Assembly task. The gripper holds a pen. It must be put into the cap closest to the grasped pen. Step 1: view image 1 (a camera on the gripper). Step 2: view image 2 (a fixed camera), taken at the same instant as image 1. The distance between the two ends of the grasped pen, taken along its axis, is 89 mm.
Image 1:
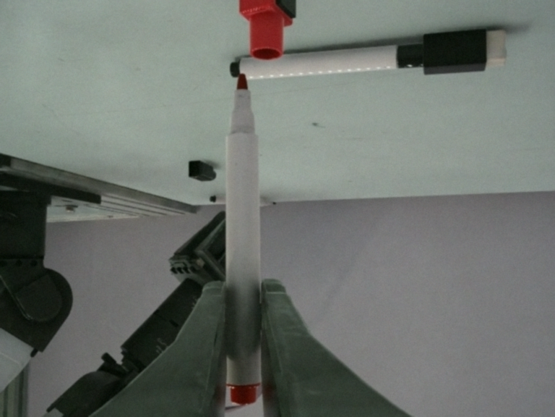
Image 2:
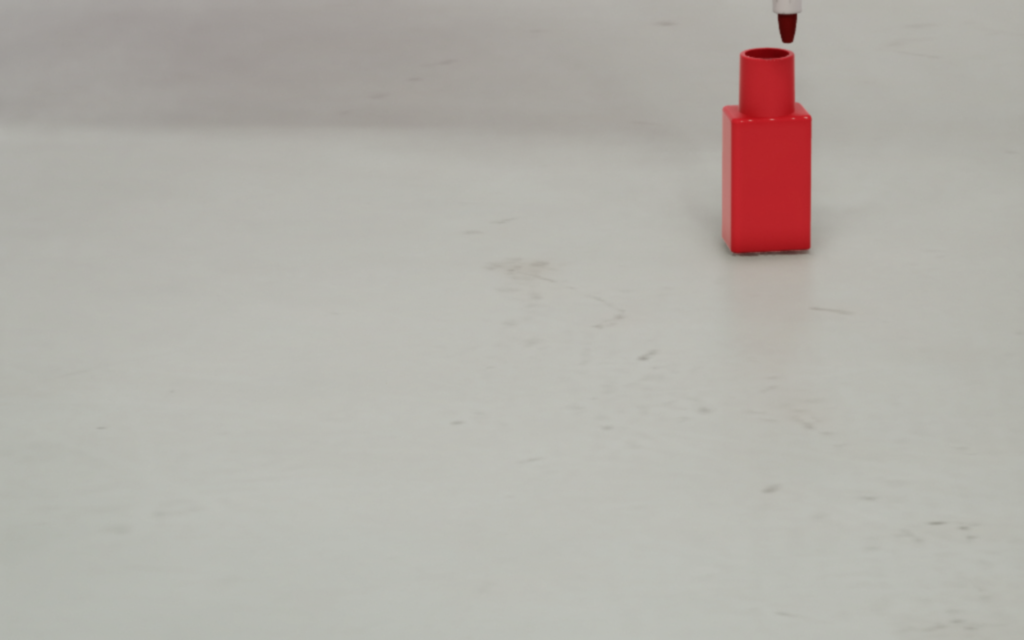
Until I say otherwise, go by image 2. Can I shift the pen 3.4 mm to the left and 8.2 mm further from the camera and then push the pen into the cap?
Yes. It's already straight, so go ahead.
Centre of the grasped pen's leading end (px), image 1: (242, 74)
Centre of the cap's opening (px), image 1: (266, 53)
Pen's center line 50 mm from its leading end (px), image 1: (243, 251)
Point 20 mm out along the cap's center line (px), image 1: (266, 125)
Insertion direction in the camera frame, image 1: [0.00, -0.99, 0.12]
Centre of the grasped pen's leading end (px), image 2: (787, 42)
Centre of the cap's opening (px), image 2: (767, 53)
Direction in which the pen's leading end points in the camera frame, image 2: [0.03, 0.96, 0.28]
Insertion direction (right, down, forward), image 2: [0.02, 0.96, 0.29]
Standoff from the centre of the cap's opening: 3.7 mm
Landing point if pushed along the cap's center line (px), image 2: (787, 64)
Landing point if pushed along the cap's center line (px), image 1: (242, 61)
